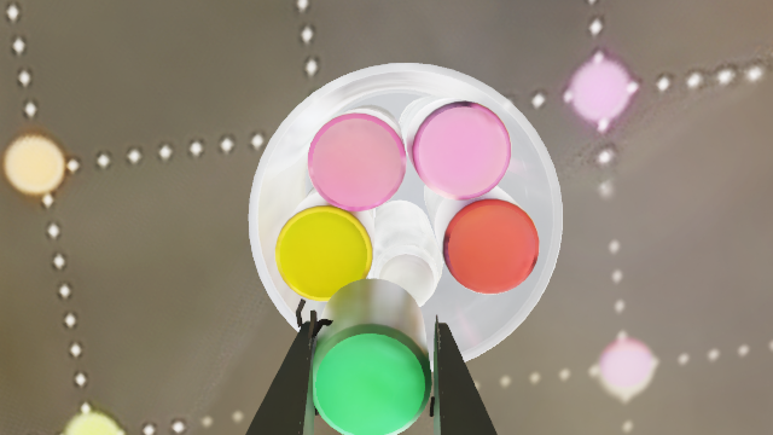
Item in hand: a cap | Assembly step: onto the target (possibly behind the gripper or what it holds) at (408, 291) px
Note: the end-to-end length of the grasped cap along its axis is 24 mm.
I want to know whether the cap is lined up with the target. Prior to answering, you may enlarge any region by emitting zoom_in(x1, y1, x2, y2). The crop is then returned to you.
zoom_in(270, 220, 460, 410)
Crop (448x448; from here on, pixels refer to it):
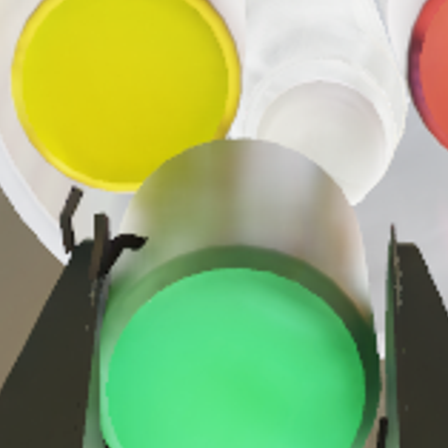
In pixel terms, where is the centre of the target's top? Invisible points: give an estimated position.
(324, 169)
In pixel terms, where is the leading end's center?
(239, 256)
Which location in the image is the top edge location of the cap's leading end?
(239, 137)
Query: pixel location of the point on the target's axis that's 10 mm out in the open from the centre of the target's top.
(329, 201)
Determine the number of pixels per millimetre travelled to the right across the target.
13.3
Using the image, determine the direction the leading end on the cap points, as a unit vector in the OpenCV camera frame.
[-0.01, -0.20, 0.98]
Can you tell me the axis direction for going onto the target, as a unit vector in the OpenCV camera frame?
[-0.01, -0.15, 0.99]
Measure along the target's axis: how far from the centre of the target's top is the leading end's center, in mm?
Unclear when looking along the axis: probably 14 to 31 mm. A side view would settle it.
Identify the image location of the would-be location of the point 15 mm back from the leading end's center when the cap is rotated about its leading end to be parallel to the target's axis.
(237, 324)
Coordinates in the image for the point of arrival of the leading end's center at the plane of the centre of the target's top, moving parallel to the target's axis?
(241, 189)
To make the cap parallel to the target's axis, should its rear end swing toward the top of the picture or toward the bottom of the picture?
Up
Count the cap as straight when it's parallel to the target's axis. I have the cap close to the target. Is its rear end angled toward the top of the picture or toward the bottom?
Bottom
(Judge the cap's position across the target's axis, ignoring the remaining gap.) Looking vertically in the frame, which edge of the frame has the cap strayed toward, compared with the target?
The bottom edge
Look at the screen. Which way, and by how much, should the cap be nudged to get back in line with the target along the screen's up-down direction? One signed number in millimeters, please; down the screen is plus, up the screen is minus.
-1.5 mm
